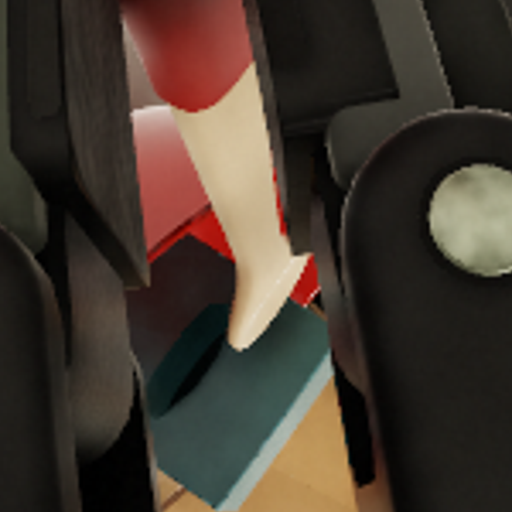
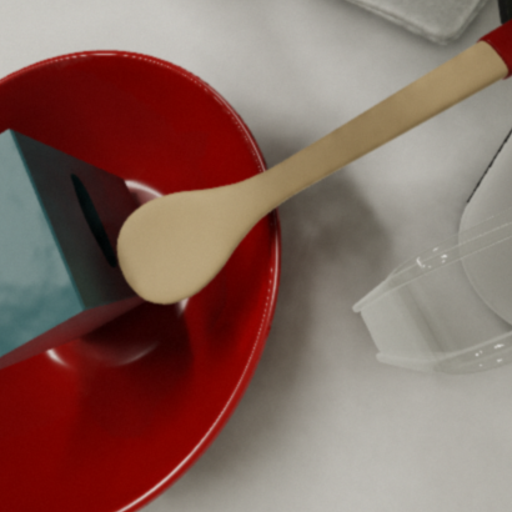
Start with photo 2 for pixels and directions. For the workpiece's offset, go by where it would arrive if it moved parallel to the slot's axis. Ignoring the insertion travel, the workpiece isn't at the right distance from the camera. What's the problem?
It's too close to the camera.
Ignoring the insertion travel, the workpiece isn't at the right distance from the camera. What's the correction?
Move it farther from the camera.
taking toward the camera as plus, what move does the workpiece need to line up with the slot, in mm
-15.6 mm
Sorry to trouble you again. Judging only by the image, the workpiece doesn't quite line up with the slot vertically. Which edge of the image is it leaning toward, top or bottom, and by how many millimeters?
Bottom, 19.1 mm
